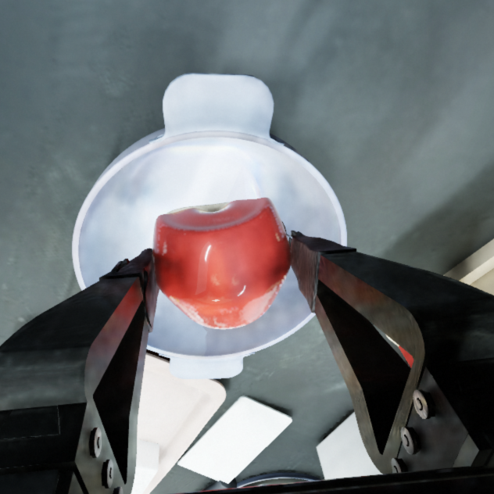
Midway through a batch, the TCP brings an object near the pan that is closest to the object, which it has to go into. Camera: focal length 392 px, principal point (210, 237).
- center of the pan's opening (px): (212, 265)
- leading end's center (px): (221, 258)
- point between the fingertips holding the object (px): (220, 246)
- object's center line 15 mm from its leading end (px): (225, 279)
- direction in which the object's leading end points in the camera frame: [-0.06, -0.45, 0.89]
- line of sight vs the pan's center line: 35°
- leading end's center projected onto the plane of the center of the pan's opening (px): (218, 239)
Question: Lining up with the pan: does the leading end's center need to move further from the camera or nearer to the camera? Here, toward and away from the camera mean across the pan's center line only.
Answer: further
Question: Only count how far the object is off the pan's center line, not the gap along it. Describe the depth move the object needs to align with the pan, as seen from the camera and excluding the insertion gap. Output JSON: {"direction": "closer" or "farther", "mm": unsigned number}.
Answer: {"direction": "farther", "mm": 13.3}
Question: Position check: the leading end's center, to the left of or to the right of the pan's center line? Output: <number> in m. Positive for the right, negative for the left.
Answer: 0.0043
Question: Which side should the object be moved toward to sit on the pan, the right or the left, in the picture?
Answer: left
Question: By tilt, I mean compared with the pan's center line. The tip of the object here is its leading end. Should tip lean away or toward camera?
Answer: toward
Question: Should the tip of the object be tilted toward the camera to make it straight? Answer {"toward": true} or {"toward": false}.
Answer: {"toward": true}
